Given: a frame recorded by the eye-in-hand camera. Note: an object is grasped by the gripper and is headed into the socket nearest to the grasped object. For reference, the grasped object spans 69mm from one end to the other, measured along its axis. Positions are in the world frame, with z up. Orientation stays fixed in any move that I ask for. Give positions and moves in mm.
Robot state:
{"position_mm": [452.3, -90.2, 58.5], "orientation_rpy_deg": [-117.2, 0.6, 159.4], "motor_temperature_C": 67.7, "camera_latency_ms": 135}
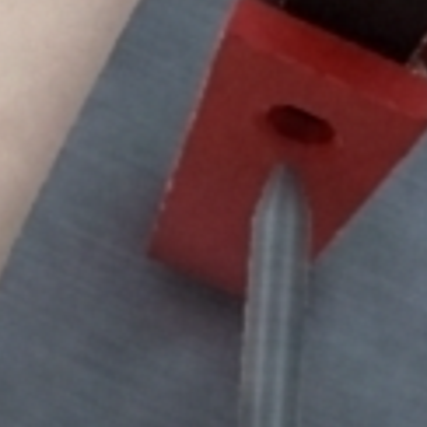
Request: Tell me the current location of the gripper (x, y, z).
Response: [452.3, -90.2, 58.5]
